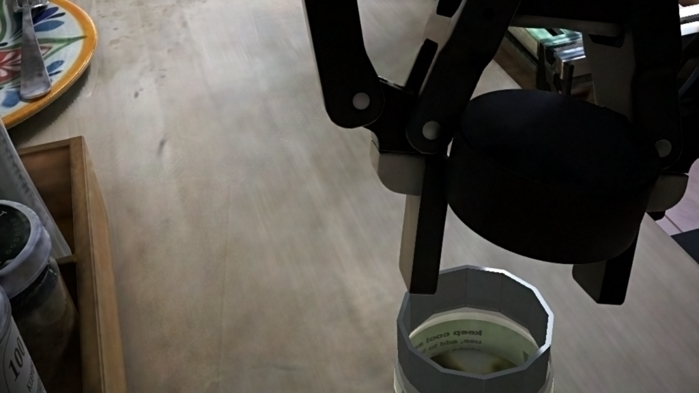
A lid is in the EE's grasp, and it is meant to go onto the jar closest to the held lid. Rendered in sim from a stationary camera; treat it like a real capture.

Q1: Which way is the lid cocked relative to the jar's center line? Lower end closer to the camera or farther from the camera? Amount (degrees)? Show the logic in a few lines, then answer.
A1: If it were straight, the lid would be seen about 52° from end-on
It's seen about 57° from end-on
Its back end leans 57 - 52 = 5° farther from the camera, so its lower end points closer to the camera
Answer: Closer, 5°

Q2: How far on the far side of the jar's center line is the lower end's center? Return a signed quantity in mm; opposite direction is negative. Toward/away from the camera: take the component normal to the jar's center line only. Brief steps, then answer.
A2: Lower end at (538, 203), jar at (475, 317)
Gap along the axis ≈ 36.4 mm
Pushed straight on, it lands at (527, 305)
Its miss has a component of 17.4 px farther from the camera
Scale that way ≈ 2.59 px/mm
Offset = 17.4 / 2.59 = 6.7 mm
Answer: 6.7

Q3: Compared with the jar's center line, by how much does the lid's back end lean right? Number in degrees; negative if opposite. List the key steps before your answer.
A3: Lower end at (538, 203)
20 mm back along its center line: (559, 135)
If it were straight, that would be at (545, 136)
The difference has a component of 14.2 px right
At about 4.34 px/mm, that's 14.2 / 4.34 = 3.3 mm
Its back end leans asin(3.3 / 20) = 9° that way, so its lower end points left
Answer: 9

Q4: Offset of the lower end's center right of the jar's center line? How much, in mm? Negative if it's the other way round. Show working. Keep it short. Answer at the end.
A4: Lower end at (538, 203), jar at (475, 317)
Gap along the axis ≈ 36.4 mm
Pushed straight on, it lands at (527, 305)
Its miss has a component of 50.5 px right
Scale that way ≈ 3.67 px/mm
Offset = 50.5 / 3.67 = 13.8 mm
Answer: 13.8
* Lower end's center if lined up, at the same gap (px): (481, 215)
